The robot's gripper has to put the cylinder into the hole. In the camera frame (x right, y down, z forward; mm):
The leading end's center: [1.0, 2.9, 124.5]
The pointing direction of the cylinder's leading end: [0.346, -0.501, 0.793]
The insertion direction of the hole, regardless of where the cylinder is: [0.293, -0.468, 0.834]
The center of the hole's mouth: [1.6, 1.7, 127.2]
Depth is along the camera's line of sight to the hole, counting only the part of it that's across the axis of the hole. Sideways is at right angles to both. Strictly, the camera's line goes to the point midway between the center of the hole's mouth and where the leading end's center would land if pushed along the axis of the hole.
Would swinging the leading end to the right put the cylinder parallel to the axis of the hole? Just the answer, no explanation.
No
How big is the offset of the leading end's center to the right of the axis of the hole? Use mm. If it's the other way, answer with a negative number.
0.2
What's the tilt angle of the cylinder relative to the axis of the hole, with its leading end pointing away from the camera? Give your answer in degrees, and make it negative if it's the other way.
-3.9
